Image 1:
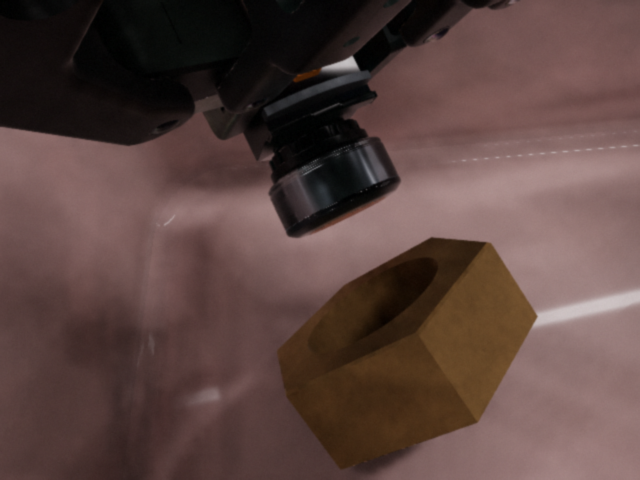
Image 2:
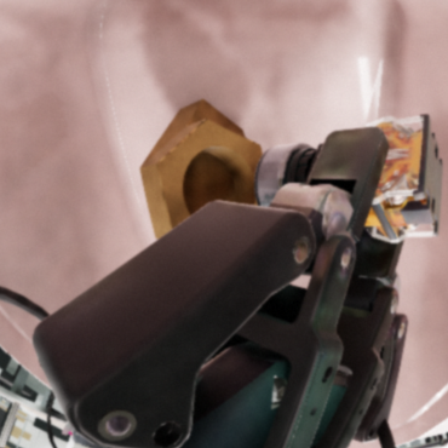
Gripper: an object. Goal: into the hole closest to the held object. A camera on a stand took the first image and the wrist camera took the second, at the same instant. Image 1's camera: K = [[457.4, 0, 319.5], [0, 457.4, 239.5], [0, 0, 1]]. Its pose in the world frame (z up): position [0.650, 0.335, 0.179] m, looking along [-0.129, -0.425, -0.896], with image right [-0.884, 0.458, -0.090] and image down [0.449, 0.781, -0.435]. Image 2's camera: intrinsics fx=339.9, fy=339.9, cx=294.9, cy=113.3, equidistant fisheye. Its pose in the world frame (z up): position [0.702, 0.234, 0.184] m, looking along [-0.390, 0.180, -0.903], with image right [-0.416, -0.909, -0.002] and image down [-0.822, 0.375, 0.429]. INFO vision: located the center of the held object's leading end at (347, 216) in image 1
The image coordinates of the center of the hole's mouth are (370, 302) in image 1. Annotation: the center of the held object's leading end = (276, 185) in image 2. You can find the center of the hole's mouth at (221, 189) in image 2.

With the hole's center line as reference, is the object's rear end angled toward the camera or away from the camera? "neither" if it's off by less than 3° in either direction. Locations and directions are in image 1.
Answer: away
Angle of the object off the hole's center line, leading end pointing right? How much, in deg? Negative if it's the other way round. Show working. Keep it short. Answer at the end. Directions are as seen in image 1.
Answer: Leading end at (347, 216)
30 mm back along its center line: (300, 119)
If it were straight, that would be at (285, 124)
The difference has a component of 16.1 px right
At about 3.67 px/mm, that's 16.1 / 3.67 = 4.4 mm
Its rear end leans asin(4.4 / 30) = 8° that way, so its leading end points left
Answer: -8
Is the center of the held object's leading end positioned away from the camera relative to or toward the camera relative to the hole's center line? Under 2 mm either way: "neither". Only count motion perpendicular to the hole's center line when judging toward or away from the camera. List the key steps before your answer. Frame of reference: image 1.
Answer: Image 1: leading end at (347, 216), hole at (370, 302)
Image 2: leading end at (276, 185), hole at (221, 189)
Let g be the gap along the axis, d the offset away from image 1's camera, and s the offset to the right in image 1
s ≈ 7.9 mm
In image 1 it looks 22.8 mm out along the axis: 0.96 g + 0.29 d - 0.01 s = 22.8
In image 2 it looks 23.4 mm out along the axis: 0.54 g + 0.73 d + 0.42 s = 23.4
Solving: g = 20.0 mm, d = 12.7 mm
Answer: away
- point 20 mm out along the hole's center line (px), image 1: (326, 238)
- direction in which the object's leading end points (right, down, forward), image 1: [0.44, 0.90, -0.02]
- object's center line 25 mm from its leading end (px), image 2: (328, 183)
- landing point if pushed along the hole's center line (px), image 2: (248, 188)
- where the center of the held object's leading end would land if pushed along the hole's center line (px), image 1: (387, 274)
